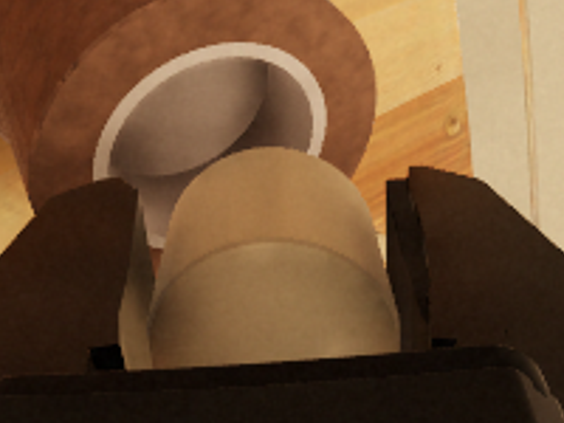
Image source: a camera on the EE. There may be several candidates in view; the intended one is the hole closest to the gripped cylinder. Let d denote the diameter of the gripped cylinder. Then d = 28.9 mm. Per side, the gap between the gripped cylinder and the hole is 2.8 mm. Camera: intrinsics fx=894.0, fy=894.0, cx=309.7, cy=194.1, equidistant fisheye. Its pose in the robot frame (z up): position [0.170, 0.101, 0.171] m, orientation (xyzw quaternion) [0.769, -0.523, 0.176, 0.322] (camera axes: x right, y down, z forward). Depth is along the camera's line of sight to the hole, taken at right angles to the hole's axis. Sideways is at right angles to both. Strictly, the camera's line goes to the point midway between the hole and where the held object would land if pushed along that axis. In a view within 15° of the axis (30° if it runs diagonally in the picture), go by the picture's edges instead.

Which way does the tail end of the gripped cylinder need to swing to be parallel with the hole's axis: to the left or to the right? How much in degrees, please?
right, 13°
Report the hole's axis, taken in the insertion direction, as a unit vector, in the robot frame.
[0.33, 0.00, -0.94]
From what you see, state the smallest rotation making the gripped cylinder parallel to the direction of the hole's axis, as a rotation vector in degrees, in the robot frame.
[29, -1, 10]
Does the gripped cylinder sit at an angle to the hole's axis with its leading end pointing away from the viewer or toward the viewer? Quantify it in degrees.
away, 28°
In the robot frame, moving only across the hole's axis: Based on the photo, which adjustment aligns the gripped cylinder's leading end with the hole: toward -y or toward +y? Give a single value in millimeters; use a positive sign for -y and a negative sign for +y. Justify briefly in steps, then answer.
Move to the right ≈ 0.1 mm, along [0.82, -0.49, 0.29]
Move away from the viewer ≈ -0.6 mm, along [-0.46, -0.87, -0.16]
y: 0.1 × -0.49 + -0.6 × -0.87 = 0.5 mm
=> -0.5
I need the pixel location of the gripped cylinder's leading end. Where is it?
[271, 242]
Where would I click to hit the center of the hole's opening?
[214, 153]
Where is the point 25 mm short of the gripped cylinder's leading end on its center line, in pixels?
[273, 334]
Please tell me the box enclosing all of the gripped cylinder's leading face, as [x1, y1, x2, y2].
[168, 145, 373, 331]
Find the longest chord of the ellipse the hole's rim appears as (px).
220 px
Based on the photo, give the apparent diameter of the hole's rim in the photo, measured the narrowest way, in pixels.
162 px
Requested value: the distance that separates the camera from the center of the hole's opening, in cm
14.0 cm
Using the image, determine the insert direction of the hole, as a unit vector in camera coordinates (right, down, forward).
[-0.44, -0.60, 0.67]
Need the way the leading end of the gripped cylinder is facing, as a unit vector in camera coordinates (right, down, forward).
[-0.05, -0.38, 0.93]
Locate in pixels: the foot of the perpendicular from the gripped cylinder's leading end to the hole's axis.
[270, 240]
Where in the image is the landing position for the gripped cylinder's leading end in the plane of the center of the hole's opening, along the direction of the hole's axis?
[215, 155]
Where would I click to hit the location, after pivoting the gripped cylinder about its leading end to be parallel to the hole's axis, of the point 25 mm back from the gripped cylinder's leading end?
[355, 371]
